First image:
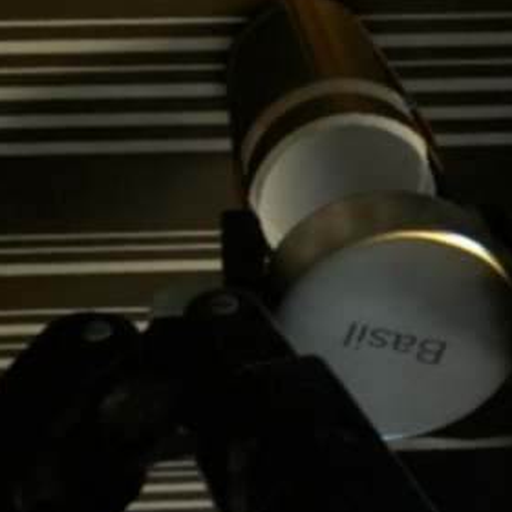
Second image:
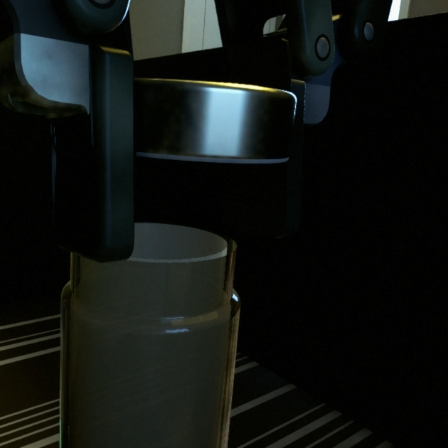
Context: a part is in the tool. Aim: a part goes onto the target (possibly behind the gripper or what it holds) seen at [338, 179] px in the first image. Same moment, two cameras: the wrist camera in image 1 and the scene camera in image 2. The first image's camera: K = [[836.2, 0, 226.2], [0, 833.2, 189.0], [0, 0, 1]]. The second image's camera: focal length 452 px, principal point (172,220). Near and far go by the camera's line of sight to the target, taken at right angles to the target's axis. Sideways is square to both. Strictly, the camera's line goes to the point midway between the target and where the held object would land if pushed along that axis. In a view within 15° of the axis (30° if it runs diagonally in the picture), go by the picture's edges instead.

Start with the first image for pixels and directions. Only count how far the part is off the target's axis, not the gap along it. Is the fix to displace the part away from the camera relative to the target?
No
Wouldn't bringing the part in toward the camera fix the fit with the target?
Yes
